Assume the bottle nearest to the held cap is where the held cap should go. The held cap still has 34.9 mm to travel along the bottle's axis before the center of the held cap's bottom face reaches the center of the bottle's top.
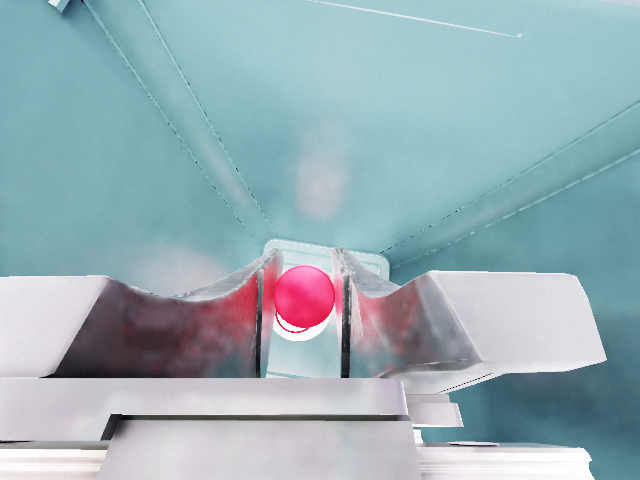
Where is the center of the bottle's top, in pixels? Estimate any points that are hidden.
(295, 311)

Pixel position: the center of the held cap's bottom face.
(306, 292)

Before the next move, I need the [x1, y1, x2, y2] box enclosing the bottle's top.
[277, 293, 313, 331]

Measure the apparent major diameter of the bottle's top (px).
38

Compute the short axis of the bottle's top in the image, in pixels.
36

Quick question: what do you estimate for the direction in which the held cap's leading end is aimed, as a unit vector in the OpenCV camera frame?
[0.03, 0.07, 1.00]

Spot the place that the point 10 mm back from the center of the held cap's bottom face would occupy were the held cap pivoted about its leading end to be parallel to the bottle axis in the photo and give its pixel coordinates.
(306, 292)

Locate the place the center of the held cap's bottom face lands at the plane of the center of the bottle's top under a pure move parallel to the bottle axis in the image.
(306, 293)

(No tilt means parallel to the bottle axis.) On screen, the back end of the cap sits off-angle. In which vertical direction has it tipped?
Down

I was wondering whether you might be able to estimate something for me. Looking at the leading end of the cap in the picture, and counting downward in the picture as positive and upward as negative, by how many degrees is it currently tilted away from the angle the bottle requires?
-8°

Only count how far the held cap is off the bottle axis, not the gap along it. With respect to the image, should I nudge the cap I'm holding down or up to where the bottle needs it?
down

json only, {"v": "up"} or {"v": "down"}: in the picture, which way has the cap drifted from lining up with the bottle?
{"v": "up"}

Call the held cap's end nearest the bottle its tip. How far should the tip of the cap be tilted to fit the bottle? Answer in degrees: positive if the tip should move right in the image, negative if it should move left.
-5°
